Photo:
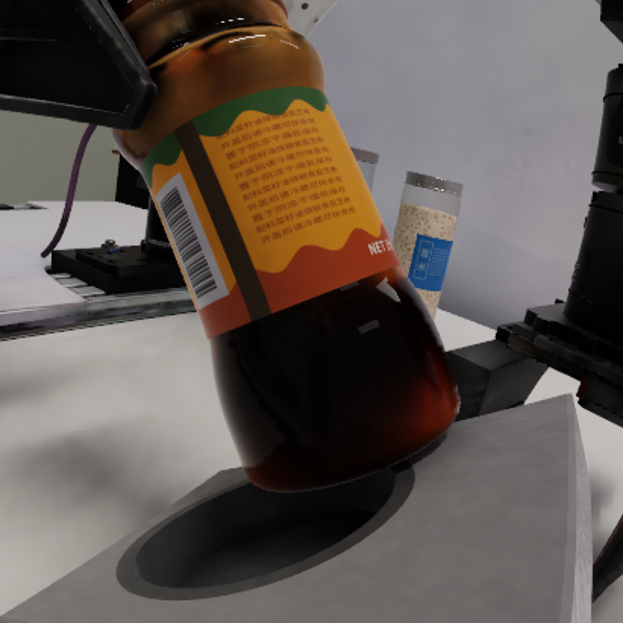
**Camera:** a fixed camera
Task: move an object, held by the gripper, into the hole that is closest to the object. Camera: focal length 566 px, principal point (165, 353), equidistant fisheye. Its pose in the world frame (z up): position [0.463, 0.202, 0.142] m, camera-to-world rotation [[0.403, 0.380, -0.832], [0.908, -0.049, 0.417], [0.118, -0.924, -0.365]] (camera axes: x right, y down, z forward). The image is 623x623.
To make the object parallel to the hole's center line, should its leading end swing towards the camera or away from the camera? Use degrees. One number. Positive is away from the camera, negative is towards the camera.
1
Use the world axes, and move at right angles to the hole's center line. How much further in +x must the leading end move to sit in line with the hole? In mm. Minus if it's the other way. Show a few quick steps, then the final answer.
Move right ≈ -30.1 mm, along [0.38, 0.78, 0.49]
Move away from the camera ≈ -24.6 mm, along [-0.78, 0.56, -0.29]
x: -30.1 × 0.38 + -24.6 × -0.78 = 7.8 mm
Answer: 7.8
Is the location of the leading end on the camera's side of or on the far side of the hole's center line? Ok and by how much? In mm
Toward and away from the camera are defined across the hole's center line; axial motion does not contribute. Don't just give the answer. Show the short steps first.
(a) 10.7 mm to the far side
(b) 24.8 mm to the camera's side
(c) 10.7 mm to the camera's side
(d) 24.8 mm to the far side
Leading end at (356, 448), hole at (262, 516)
Gap along the axis ≈ 1.8 mm
Pushed straight in, it lands at (358, 453)
Its miss has a component of 27.0 px away from the camera
Scale that way ≈ 1.09 px/mm
Offset = 27.0 / 1.09 = 24.8 mm
Answer: d
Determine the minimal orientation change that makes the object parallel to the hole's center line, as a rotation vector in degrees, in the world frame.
[0, 1, 0]
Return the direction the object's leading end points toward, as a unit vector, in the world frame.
[0.51, 0.27, -0.81]
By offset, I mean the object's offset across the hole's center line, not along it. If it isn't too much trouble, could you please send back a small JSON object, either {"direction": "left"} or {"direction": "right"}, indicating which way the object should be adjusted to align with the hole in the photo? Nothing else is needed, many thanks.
{"direction": "left"}
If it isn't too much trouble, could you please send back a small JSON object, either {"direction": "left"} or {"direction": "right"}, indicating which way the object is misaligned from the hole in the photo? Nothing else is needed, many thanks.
{"direction": "right"}
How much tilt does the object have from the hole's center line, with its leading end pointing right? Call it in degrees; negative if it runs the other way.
1
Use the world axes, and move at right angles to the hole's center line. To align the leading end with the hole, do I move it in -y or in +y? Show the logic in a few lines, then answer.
Move right ≈ -30.1 mm, along [0.38, 0.78, 0.49]
Move away from the camera ≈ -24.6 mm, along [-0.78, 0.56, -0.29]
y: -30.1 × 0.78 + -24.6 × 0.56 = -37.3 mm
Answer: -y
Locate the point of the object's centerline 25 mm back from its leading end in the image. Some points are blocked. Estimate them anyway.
(328, 368)
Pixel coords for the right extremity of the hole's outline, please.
(391, 470)
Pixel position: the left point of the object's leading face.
(256, 484)
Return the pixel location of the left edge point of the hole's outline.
(137, 553)
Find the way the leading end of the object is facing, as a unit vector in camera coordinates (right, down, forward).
[0.36, 0.93, -0.02]
